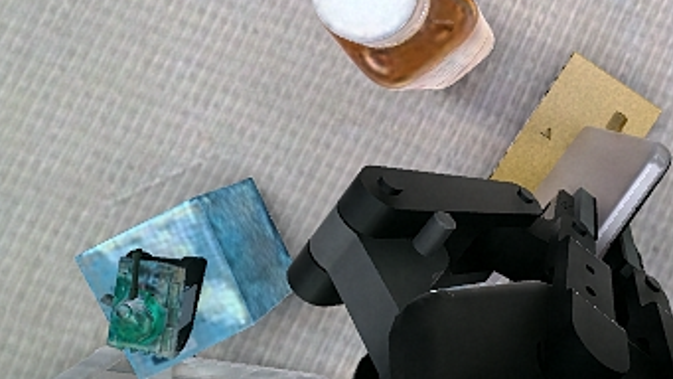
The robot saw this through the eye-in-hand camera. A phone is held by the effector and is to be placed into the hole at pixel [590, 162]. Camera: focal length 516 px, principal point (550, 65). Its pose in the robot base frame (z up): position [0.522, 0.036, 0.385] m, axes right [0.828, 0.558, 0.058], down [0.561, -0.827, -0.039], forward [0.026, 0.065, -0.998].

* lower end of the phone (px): (553, 176)
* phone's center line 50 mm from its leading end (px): (561, 188)
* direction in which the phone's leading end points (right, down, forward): [-0.08, 0.08, 0.99]
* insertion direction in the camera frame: [-0.06, 0.04, 1.00]
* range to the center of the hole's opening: 35.7 cm
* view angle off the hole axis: 11°

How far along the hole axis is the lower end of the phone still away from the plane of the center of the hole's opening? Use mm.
Hard to tell from nearly end-on: about 2 to 39 mm. A look from the side would settle it.
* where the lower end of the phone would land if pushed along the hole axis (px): (550, 169)
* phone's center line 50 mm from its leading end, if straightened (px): (559, 193)

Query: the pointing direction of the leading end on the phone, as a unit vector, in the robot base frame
[0.00, -0.05, -1.00]

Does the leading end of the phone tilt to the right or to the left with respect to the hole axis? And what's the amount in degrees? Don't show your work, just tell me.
left, 1°

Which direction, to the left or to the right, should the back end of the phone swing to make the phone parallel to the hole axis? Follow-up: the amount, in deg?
left, 1°

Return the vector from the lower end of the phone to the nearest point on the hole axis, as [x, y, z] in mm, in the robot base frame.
[20.2, 18.8, 0.0]

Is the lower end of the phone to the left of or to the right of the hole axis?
left

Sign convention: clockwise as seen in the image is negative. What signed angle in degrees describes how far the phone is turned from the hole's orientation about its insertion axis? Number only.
-4

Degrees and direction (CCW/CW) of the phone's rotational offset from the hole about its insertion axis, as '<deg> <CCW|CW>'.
4 CW

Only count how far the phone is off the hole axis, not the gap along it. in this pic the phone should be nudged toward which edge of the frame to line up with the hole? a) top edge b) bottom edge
a

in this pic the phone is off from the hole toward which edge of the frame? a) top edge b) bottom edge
b

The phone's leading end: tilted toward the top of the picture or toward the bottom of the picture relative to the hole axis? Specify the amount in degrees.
down, 3°

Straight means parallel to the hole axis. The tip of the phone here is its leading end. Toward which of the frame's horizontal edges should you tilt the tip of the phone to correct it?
Toward the top edge

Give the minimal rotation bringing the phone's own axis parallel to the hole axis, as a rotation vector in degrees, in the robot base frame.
[3, 0, 0]

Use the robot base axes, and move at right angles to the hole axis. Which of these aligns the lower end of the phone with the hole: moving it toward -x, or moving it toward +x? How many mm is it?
+x, 20.2 mm

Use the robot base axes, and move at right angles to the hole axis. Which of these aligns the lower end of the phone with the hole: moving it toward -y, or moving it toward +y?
+y
